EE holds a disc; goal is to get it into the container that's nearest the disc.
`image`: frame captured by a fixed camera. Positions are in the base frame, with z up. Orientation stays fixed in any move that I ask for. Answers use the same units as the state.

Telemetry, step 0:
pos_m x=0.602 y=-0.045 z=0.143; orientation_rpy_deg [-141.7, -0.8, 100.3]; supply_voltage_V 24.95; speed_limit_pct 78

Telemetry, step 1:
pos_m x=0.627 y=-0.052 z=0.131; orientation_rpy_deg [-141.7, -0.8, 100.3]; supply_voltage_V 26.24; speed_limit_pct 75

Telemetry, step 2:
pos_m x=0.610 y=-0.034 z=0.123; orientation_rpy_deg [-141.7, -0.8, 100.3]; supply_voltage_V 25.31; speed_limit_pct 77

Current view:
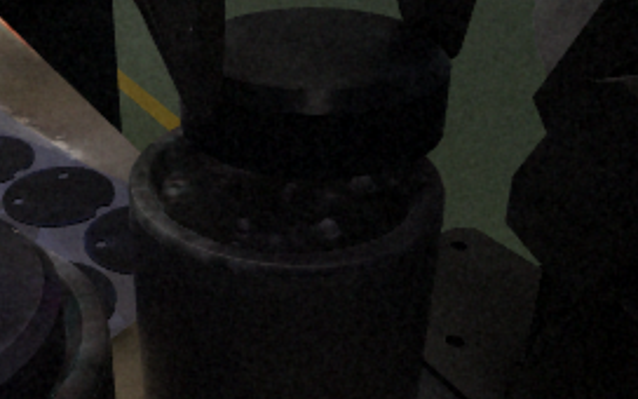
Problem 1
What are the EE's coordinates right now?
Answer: x=0.610 y=-0.034 z=0.123
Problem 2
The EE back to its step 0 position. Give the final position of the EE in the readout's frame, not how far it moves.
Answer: x=0.602 y=-0.045 z=0.143
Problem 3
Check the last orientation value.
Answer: [-141.7, -0.8, 100.3]
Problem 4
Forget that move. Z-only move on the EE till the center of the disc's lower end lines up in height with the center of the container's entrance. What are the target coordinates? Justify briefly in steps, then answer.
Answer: Now at x=0.610 y=-0.034 z=0.123
Move by x=0.000 y=0.000 z=-0.013
x: 0.610 + 0.000 = 0.610
y: -0.034 + 0.000 = -0.034
z: 0.123 - 0.013 = 0.110
Answer: x=0.610 y=-0.034 z=0.110
